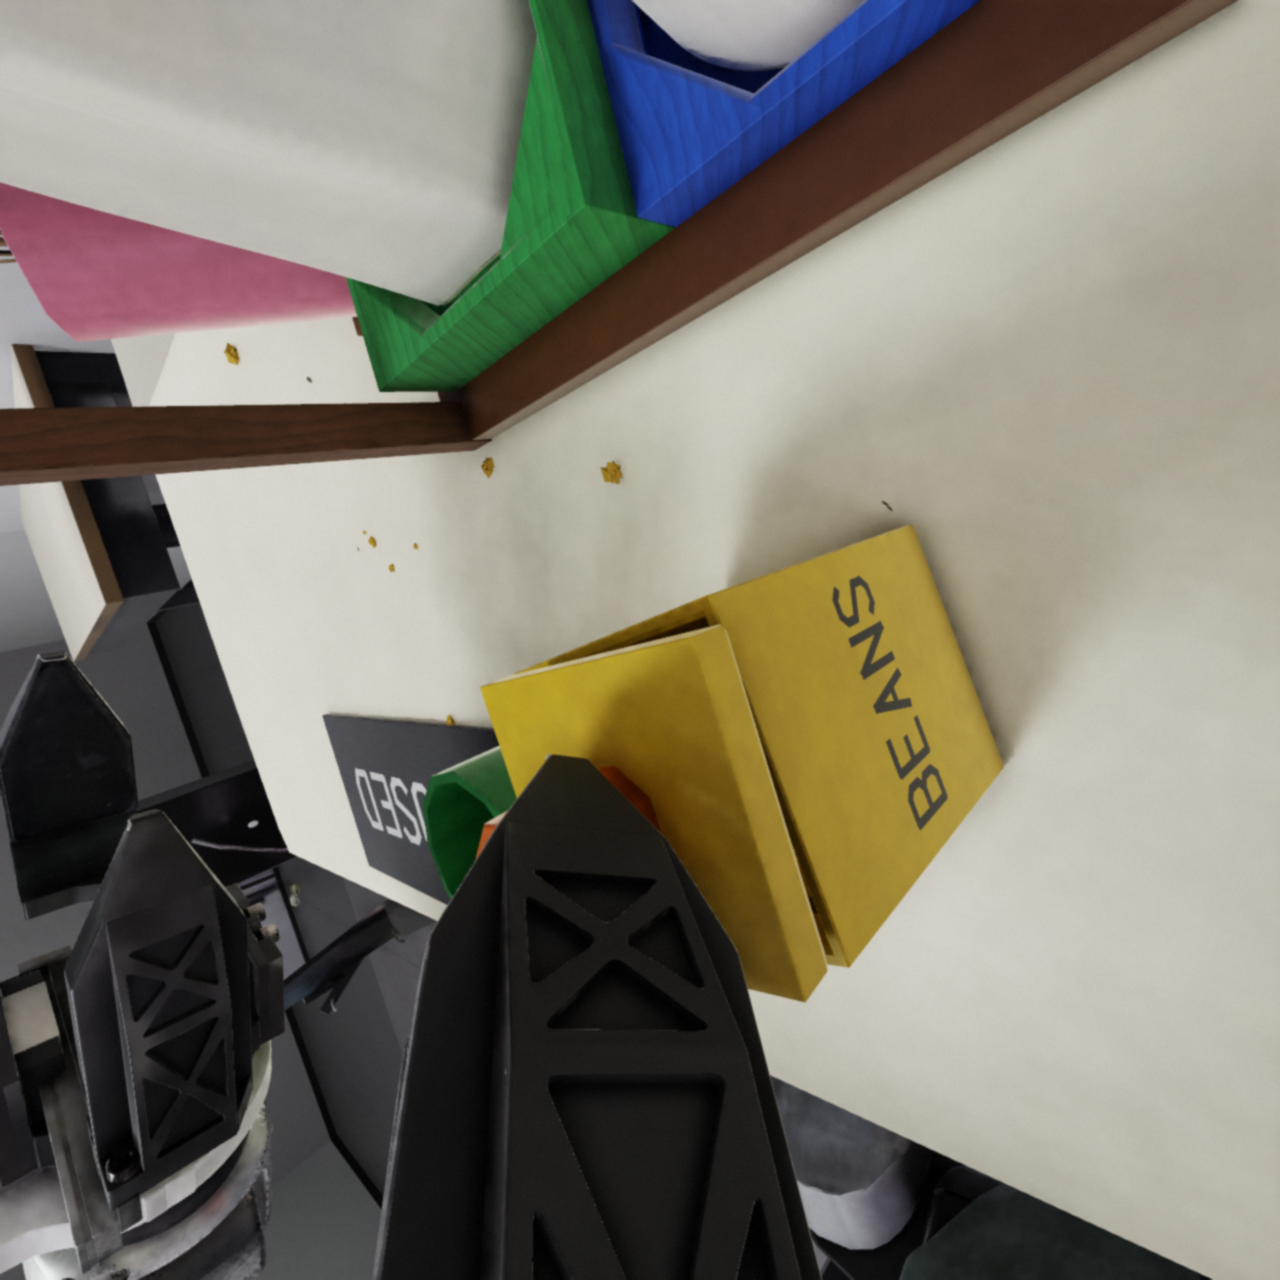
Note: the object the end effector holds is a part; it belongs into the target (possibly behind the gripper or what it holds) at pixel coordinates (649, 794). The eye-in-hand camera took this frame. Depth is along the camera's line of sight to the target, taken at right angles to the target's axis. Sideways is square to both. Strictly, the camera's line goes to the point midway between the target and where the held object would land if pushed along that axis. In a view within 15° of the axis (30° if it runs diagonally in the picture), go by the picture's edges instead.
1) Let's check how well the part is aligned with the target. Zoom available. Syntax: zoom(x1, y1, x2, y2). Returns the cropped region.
zoom(400, 460, 1160, 1220)
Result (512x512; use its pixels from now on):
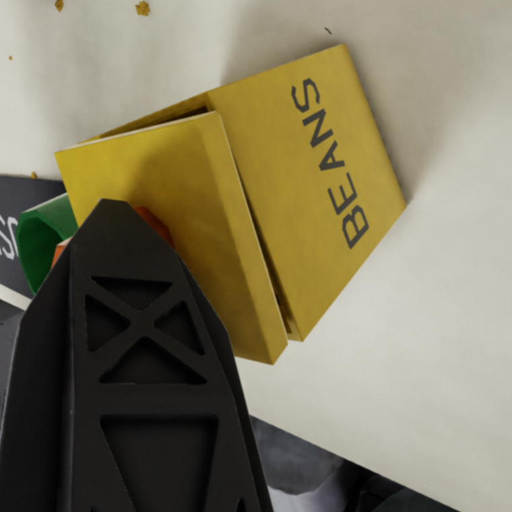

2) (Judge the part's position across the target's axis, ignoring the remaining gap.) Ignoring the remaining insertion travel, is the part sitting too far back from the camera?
No.

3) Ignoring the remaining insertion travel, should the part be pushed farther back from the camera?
Yes.
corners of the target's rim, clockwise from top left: (81, 149), (204, 103), (290, 331), (142, 311)
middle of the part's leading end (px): (170, 226)
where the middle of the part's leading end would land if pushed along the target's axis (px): (181, 219)

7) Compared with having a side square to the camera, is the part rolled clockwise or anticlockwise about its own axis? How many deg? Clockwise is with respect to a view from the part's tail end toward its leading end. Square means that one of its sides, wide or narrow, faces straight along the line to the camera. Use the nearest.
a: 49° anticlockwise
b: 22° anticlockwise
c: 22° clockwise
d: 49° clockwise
c
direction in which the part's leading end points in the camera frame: [0.65, -0.25, 0.72]

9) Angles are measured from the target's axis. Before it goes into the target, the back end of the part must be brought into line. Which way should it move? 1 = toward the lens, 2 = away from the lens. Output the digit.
2

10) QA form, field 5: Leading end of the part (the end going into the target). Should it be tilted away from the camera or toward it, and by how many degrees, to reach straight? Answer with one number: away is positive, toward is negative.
-3°
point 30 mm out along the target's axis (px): (61, 292)
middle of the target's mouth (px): (168, 225)

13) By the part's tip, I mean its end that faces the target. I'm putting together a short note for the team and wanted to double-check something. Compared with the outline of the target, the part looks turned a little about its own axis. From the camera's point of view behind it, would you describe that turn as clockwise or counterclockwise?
Clockwise

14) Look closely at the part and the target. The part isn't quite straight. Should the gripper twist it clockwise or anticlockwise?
anticlockwise
